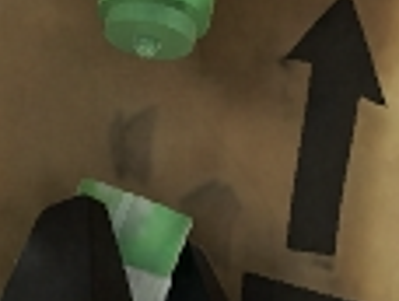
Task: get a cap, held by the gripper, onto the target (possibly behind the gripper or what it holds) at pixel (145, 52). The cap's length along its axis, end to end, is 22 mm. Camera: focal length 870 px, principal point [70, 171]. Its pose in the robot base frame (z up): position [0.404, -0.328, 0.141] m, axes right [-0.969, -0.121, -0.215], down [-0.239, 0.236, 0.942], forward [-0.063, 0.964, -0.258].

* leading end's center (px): [137, 198]
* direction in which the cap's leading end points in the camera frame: [0.37, -0.93, 0.06]

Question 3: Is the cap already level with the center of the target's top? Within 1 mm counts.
no

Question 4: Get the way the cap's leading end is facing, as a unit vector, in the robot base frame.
[-0.14, -0.21, -0.97]
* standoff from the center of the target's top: 23.8 mm

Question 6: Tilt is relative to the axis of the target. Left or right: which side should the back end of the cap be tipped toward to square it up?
Right

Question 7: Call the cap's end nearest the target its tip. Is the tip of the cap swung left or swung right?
It's swung right.

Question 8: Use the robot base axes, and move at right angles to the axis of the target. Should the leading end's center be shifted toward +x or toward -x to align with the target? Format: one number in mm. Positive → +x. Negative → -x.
3.7

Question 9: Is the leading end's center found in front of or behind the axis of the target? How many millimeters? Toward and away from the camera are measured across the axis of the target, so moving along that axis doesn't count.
behind, 1.6 mm

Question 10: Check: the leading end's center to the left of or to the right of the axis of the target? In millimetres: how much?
right, 3.5 mm

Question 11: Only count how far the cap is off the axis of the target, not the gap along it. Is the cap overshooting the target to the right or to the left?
right
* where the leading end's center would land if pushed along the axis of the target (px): [165, 60]
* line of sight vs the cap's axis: 86.6 degrees

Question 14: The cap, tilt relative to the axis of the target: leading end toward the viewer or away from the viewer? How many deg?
toward, 10.8 degrees
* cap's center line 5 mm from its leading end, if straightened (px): [131, 228]
